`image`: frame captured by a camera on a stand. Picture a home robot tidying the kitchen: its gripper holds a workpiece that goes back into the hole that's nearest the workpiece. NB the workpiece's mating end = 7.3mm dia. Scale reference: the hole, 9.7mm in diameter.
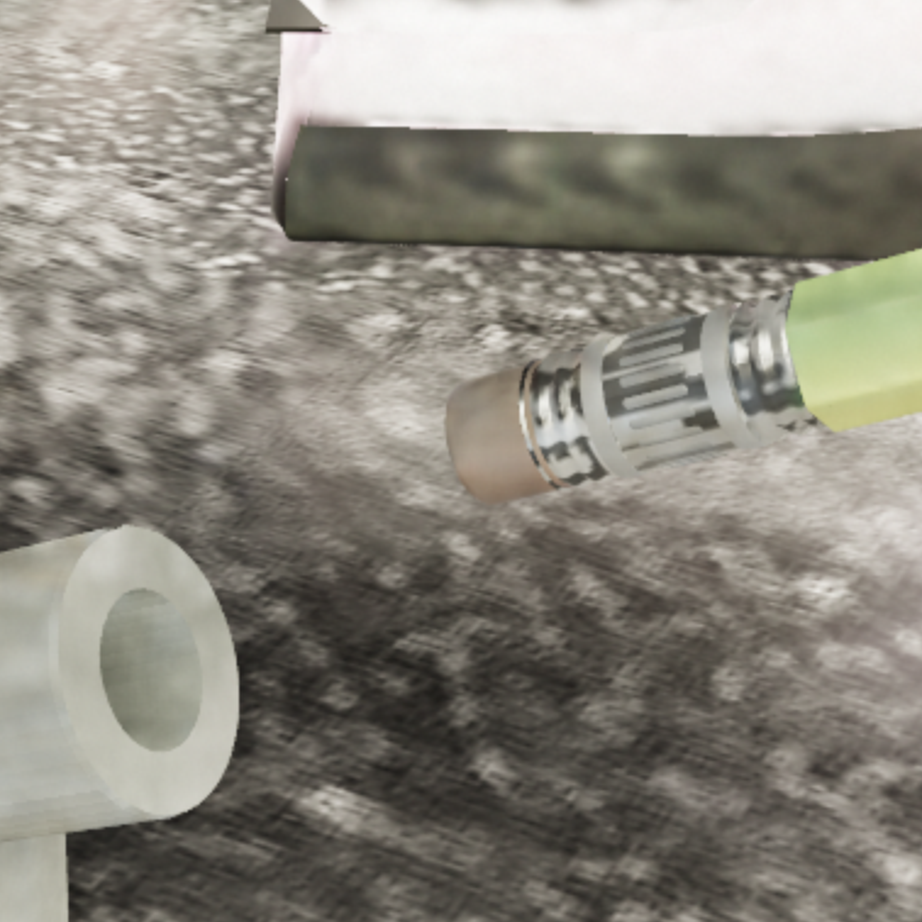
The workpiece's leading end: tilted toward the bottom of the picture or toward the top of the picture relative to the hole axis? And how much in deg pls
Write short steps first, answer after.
Leading end at [472, 445]
20 mm back along its center line: [826, 355]
If it were straight, that would be at [821, 364]
The difference has a component of 8.2 px toward the top of the picture
At about 20.38 px/mm, that's 8.2 / 20.38 = 0.4 mm
Its rear end leans asin(0.4 / 20) = 1° that way, so its leading end points toward the bottom of the picture
Answer: 1° down
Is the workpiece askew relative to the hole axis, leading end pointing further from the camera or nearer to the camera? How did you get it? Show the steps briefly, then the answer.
Leading end at [472, 445]
20 mm back along its center line: [826, 355]
If it were straight, that would be at [821, 364]
The difference has a component of 7.7 px further from the camera
At about 7.79 px/mm, that's 7.7 / 7.79 = 1.0 mm
Its rear end leans asin(1.0 / 20) = 3° that way, so its leading end points nearer to the camera
Answer: Nearer
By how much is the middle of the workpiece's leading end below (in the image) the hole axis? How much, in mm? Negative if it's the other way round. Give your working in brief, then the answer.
Leading end at [472, 445], hole at [152, 670]
Gap along the axis ≈ 23.9 mm
Pushed straight in, it lands at [124, 525]
Its miss has a component of 147.5 px toward the top of the picture
Scale that way ≈ 17.02 px/mm
Offset = 147.5 / 17.02 = 8.7 mm
Answer: -8.7
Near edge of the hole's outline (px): [102, 682]
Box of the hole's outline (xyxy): [99, 588, 202, 752]
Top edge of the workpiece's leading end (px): [457, 382]
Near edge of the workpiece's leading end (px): [442, 449]
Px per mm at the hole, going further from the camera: 10.3
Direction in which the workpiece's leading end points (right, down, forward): [-0.82, 0.18, 0.55]
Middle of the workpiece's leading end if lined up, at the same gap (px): [502, 604]
